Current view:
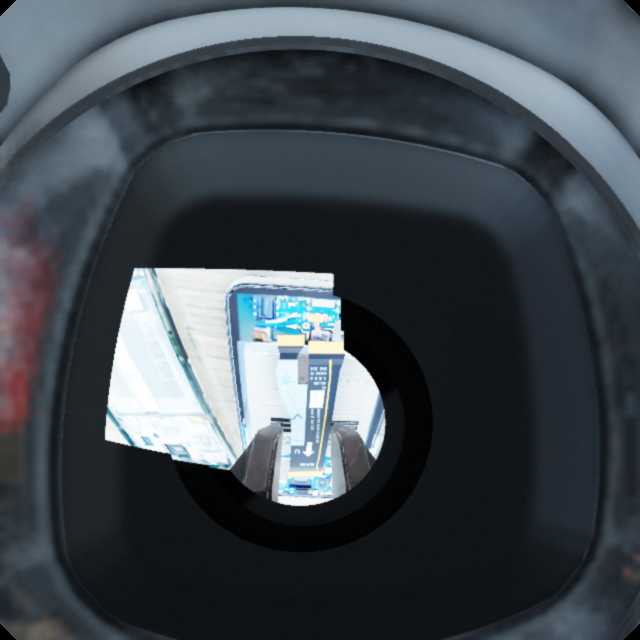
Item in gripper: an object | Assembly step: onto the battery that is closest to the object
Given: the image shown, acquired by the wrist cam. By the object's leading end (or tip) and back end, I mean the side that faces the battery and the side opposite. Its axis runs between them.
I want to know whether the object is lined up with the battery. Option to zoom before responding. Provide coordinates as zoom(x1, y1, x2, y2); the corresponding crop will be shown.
zoom(220, 240, 500, 520)
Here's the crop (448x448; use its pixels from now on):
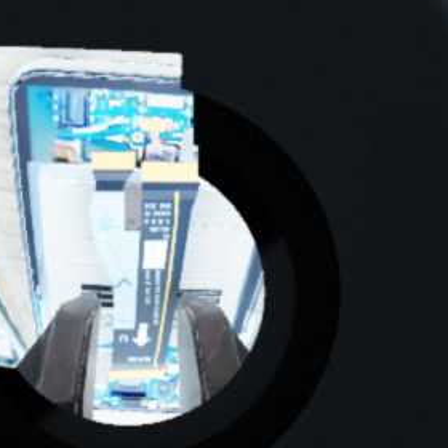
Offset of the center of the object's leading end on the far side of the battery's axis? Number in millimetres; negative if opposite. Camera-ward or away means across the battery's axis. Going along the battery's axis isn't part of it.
-4.4
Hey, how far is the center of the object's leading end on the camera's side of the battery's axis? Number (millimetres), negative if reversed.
4.4
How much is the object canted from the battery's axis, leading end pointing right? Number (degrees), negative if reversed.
-1.5
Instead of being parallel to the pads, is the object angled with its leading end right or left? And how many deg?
Hard to tell from this view: somewhere between 30.0° left and 15.0° right. A closer look or another angle would help.
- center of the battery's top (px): [146, 275]
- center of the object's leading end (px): [145, 292]
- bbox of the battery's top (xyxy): [35, 175, 269, 342]
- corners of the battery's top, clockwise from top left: [35, 175], [269, 187], [226, 342], [54, 336]
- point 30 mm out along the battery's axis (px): [145, 361]
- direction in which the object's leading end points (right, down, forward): [-0.04, -0.51, 0.86]
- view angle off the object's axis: 50.1°
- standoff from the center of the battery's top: 10.3 mm
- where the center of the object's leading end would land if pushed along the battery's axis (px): [145, 265]
